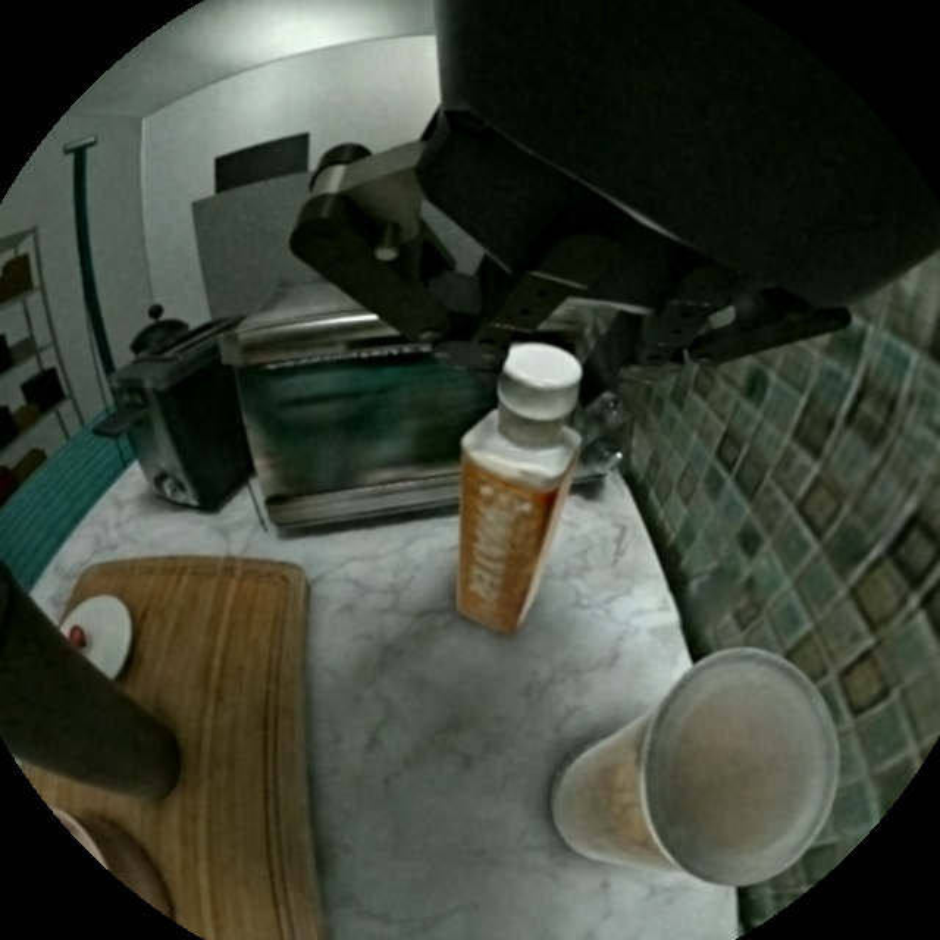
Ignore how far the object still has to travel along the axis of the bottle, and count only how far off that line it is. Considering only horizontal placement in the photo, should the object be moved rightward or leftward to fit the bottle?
It should be moved leftward.
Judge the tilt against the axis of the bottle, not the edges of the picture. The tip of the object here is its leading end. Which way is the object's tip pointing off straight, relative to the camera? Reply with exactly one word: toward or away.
away
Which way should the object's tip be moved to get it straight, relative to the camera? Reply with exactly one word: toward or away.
toward
